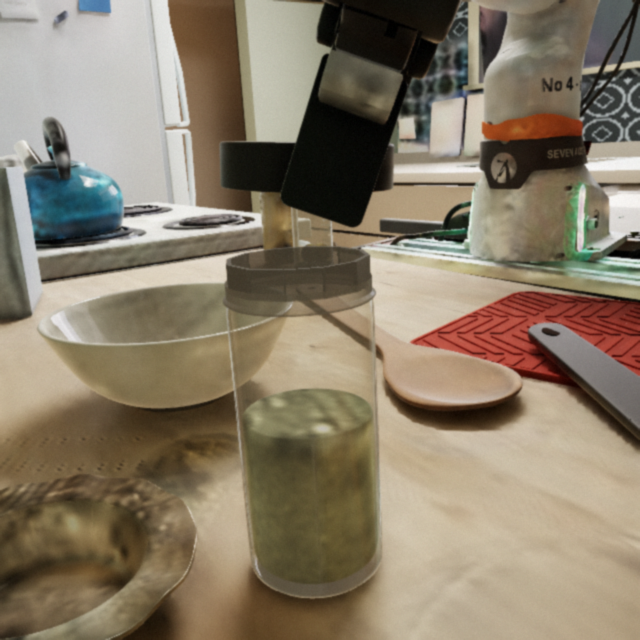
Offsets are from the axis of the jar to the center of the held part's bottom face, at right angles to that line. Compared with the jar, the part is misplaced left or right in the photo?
Right
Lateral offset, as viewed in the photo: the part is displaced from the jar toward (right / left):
Right
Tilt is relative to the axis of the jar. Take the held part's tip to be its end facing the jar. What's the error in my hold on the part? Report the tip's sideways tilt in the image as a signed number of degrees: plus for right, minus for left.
-4.0°
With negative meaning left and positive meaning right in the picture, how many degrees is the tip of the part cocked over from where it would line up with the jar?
-4.0°
